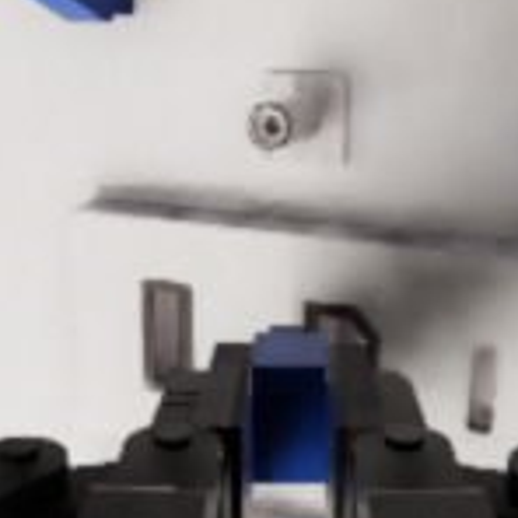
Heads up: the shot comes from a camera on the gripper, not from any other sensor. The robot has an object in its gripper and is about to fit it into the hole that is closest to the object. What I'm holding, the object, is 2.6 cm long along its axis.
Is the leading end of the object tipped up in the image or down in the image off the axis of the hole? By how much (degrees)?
0°

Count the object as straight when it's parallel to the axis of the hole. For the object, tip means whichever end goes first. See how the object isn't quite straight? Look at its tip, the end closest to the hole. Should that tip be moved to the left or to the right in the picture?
Right

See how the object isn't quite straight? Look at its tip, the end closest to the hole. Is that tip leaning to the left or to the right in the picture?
Left

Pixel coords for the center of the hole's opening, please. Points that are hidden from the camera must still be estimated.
x=339, y=366

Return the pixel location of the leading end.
x=290, y=367

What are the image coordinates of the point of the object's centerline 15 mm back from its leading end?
x=289, y=399

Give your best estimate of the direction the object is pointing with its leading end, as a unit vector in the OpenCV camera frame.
[0.03, -0.18, 0.98]

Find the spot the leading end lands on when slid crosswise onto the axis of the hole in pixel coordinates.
x=329, y=375

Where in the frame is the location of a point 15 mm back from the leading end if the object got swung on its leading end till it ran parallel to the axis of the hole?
x=255, y=395

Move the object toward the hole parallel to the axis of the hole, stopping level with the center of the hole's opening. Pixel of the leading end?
x=301, y=358
